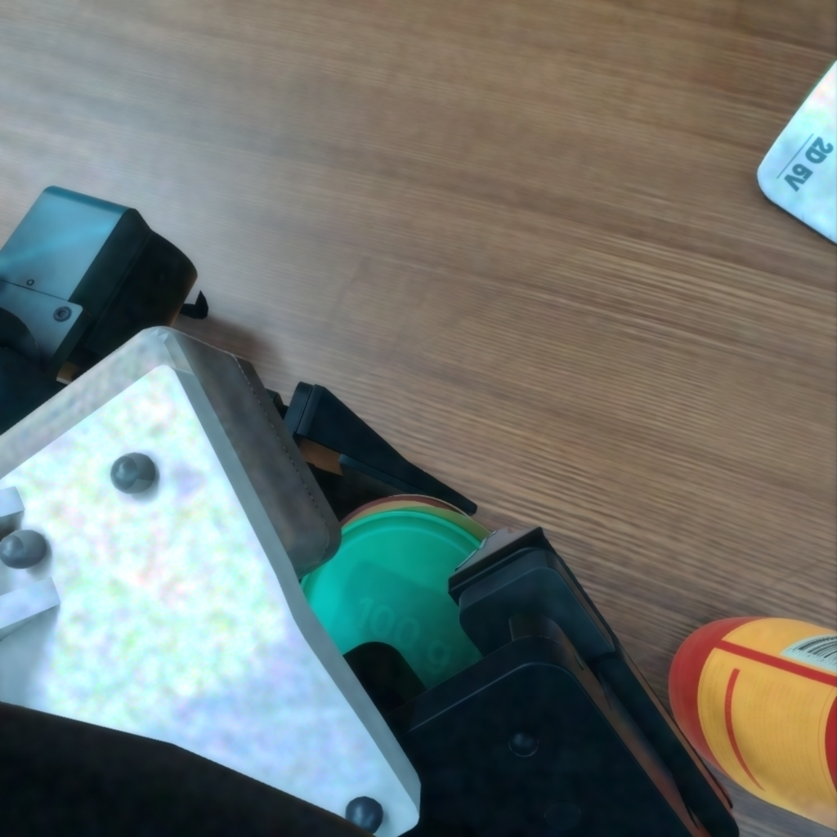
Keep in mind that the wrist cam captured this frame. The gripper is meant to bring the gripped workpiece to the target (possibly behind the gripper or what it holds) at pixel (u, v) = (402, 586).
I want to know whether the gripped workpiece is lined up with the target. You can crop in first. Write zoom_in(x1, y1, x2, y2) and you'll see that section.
zoom_in(170, 337, 670, 837)
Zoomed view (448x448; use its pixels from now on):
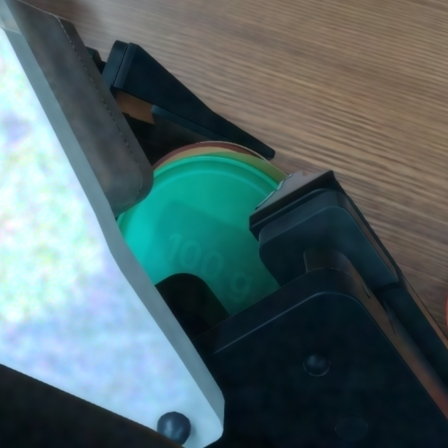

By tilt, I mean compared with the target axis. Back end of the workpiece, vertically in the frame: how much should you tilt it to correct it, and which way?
9°, up

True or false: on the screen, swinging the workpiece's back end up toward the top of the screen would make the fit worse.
False

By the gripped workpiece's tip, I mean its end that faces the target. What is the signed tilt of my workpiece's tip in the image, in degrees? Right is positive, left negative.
12°

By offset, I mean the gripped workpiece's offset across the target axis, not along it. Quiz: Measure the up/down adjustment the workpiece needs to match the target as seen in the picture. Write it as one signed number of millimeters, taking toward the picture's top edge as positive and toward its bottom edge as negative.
+9 mm

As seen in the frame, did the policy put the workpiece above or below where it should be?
Below

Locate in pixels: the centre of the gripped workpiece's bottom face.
(225, 252)

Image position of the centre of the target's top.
(207, 223)

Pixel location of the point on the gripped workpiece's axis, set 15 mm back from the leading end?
(212, 261)

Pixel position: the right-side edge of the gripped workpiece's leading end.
(326, 256)

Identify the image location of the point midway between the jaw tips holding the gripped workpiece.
(219, 244)

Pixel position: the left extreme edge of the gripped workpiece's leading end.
(132, 248)

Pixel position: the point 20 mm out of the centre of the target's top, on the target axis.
(202, 223)

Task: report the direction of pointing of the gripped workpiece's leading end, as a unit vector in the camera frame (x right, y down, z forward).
[0.27, 0.10, 0.96]

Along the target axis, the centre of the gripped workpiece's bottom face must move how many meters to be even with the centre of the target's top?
Unclear from nearly end-on: about 0.000 to 0.021 m. A look from the side would settle it.

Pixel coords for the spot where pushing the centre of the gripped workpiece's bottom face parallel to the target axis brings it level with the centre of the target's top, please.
(226, 251)
